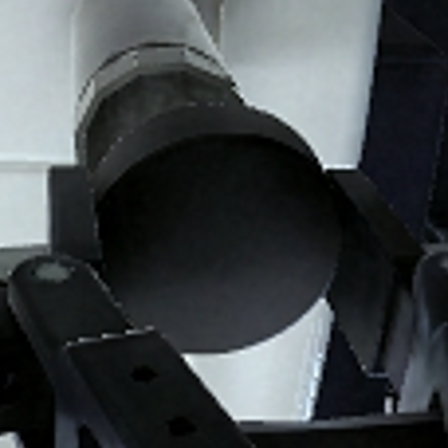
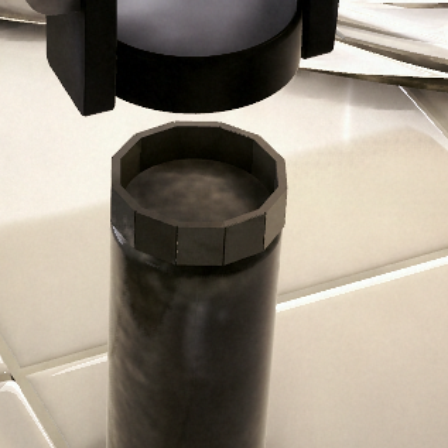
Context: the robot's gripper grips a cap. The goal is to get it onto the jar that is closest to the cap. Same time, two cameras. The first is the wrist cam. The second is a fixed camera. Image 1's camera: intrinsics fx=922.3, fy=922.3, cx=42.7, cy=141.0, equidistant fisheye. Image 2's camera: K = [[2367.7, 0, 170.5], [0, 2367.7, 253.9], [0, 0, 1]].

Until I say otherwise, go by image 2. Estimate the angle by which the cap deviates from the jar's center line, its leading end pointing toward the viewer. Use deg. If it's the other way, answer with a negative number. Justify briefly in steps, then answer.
If it were straight, the cap would be seen about 55° from end-on
It's seen about 58° from end-on
Its rear end leans 58 - 55 = 3° away from the viewer, so its leading end points toward the viewer
Answer: 3

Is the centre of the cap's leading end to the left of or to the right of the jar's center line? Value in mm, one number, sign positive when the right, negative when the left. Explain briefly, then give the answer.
Leading end at [192, 55], jar at [198, 171]
Gap along the axis ≈ 33.1 mm
Pushed straight on, it lands at [186, 179]
Its miss has a component of 12.0 px to the left
Scale that way ≈ 4.56 px/mm
Offset = 12.0 / 4.56 = 2.6 mm
Answer: -2.6

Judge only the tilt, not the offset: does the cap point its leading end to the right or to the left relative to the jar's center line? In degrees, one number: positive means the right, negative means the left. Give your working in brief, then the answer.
Leading end at [192, 55]
10 mm back along its center line: [192, 14]
If it were straight, that would be at [194, 16]
The difference has a component of 2.2 px to the left
At about 4.82 px/mm, that's 2.2 / 4.82 = 0.5 mm
Its rear end leans asin(0.5 / 10) = 3° that way, so its leading end points to the right
Answer: 3

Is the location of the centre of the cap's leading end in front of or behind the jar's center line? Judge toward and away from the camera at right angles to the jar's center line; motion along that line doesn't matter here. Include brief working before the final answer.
Image 2: leading end at [192, 55], jar at [198, 171]
Image 1: leading end at [206, 215], jar at [166, 149]
Let g be the gap along the axis, d the offset away from image 2's camera, and s the offset to the right in image 2
s ≈ -2.6 mm
In image 2 it looks 24.3 mm out along the axis: 0.79 g + 0.61 d = 24.3
In image 1 it looks 4.0 mm across the axis (right is positive): -0.7 d - 0.72 s = 4.0
Solving: g = 33.1 mm, d = -3.0 mm
Answer: In front

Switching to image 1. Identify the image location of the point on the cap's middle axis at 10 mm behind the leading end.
[215, 246]

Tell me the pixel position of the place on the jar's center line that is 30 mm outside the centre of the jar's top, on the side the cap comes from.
[183, 215]

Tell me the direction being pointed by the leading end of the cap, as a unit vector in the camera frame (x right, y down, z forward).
[0.00, -0.46, 0.89]

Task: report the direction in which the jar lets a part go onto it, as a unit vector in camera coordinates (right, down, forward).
[0.02, -0.39, 0.92]

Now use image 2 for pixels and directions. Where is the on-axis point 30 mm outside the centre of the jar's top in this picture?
[204, 60]

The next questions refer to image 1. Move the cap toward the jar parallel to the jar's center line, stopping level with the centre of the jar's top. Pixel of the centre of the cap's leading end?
[184, 143]
